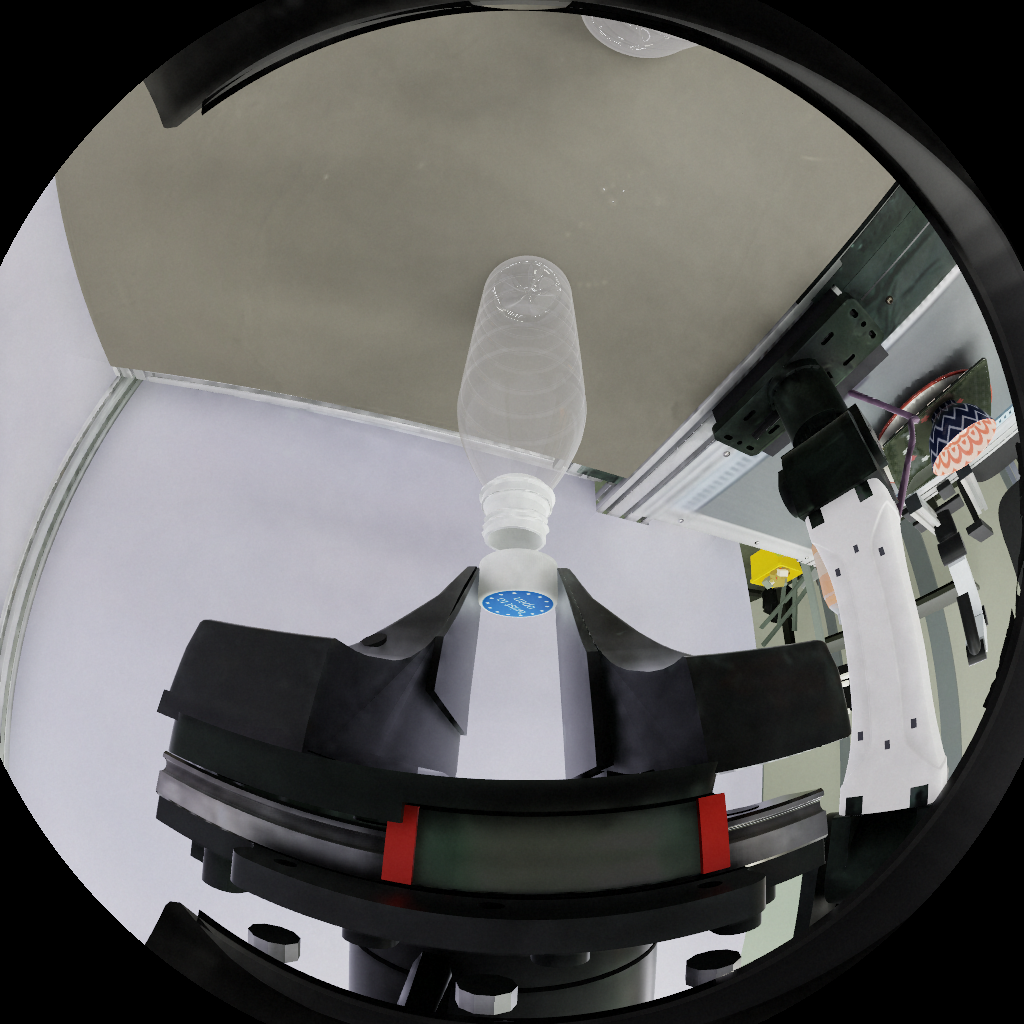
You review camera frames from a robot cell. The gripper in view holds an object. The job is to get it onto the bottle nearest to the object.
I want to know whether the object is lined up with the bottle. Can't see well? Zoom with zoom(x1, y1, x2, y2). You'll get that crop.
zoom(440, 500, 580, 640)
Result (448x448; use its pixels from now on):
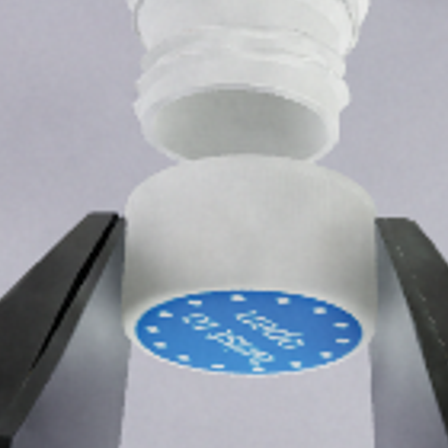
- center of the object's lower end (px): [251, 217]
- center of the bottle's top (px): [239, 133]
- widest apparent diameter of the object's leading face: 251 px
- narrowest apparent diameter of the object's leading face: 115 px
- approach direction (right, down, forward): [0.06, -0.86, 0.51]
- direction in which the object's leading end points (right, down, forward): [0.03, -0.81, 0.58]
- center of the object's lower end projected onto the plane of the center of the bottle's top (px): [255, 135]
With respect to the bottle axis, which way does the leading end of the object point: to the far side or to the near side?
far side
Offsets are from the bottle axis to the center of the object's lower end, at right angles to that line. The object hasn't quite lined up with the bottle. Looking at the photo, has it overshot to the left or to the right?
It has overshot to the right.
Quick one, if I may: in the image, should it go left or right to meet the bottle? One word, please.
left
